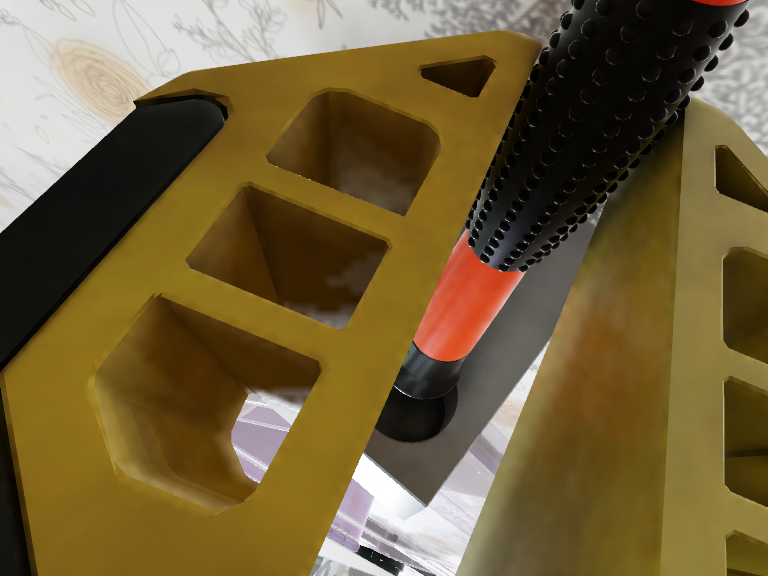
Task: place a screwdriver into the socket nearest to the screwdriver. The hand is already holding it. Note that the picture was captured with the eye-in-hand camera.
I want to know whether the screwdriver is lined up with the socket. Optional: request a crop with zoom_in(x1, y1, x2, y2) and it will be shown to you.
zoom_in(270, 200, 560, 490)
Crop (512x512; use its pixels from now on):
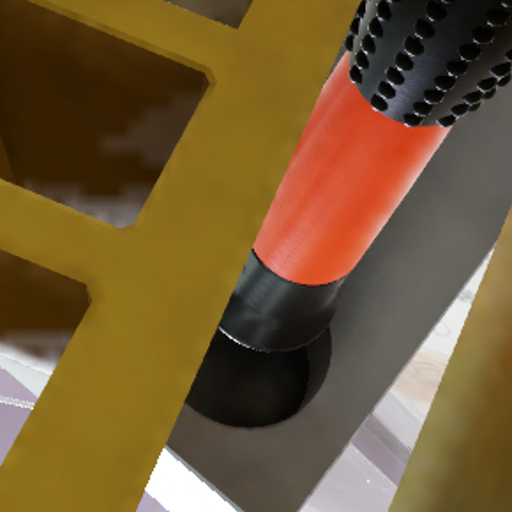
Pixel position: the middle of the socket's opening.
(244, 338)
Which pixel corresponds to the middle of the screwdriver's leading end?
(266, 286)
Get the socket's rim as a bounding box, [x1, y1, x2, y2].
[156, 255, 331, 427]
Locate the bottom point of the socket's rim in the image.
(246, 428)
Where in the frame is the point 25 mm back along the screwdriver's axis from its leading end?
(327, 194)
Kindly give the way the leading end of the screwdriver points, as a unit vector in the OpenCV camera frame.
[-0.18, 0.44, 0.88]
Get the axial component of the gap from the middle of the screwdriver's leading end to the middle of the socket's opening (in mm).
1
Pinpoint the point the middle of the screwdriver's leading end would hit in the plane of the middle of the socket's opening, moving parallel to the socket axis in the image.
(263, 290)
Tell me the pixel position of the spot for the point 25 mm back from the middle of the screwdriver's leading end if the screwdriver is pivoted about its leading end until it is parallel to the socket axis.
(317, 203)
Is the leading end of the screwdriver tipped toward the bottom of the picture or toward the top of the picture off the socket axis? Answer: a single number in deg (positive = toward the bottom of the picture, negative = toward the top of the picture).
2
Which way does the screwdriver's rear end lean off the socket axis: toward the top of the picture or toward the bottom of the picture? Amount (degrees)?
2° up
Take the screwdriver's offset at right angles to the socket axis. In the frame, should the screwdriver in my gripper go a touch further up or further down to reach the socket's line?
down
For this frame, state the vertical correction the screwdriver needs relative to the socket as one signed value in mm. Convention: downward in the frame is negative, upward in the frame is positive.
-6 mm
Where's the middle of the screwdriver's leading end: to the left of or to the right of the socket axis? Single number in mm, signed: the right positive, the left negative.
2
